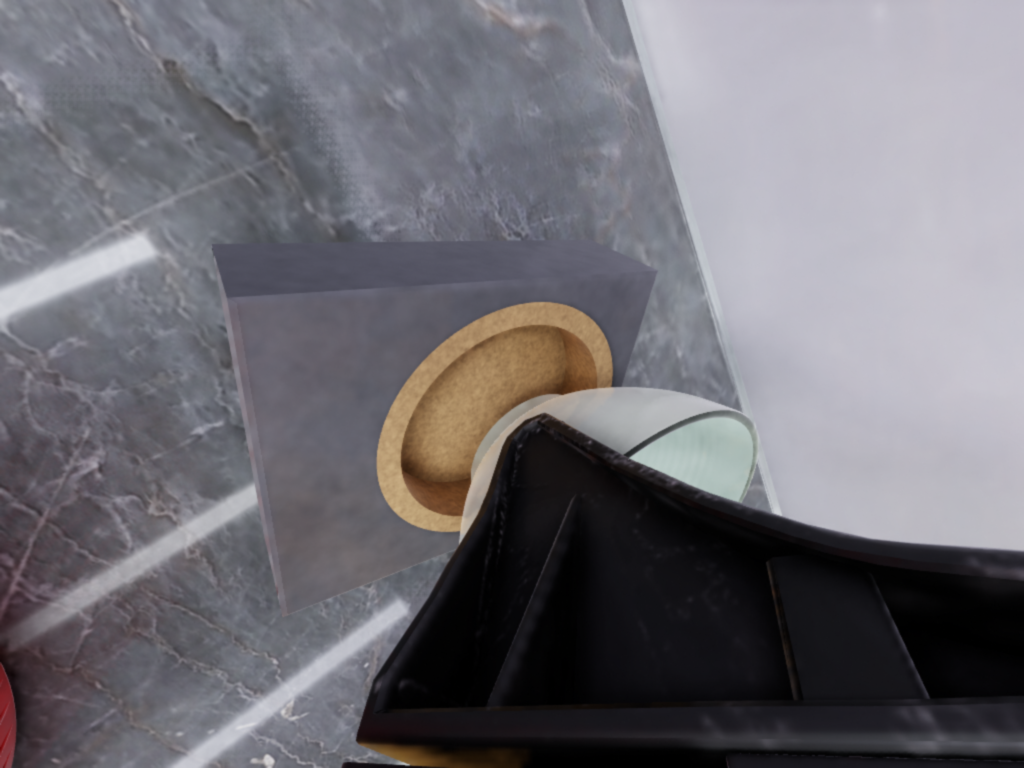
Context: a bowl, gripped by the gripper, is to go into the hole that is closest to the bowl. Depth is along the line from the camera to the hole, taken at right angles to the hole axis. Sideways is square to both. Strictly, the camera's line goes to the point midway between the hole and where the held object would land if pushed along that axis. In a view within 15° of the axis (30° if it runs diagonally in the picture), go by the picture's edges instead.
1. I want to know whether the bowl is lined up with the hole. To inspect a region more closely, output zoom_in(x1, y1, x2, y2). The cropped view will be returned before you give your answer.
zoom_in(320, 220, 680, 580)
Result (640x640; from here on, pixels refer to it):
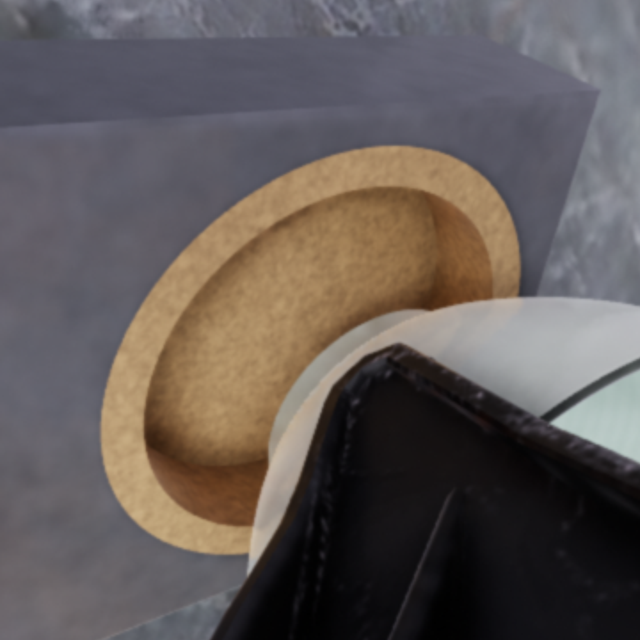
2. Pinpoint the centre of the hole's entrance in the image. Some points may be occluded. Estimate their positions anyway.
(336, 371)
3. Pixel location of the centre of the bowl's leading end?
(373, 411)
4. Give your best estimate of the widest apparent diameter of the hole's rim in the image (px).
409
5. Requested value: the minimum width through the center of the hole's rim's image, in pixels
264
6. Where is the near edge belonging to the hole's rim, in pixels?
(230, 256)
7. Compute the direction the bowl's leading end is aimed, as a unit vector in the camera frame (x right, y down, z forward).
[-0.53, -0.50, 0.69]
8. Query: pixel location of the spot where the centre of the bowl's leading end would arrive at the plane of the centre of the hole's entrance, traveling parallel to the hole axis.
(368, 406)
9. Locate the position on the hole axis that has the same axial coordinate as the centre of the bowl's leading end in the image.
(341, 377)
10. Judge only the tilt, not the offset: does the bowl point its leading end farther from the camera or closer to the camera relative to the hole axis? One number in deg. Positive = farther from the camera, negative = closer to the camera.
0
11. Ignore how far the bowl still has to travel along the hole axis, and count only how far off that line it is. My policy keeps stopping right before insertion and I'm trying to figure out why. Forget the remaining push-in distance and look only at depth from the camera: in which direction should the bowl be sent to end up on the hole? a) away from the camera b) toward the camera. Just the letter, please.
b
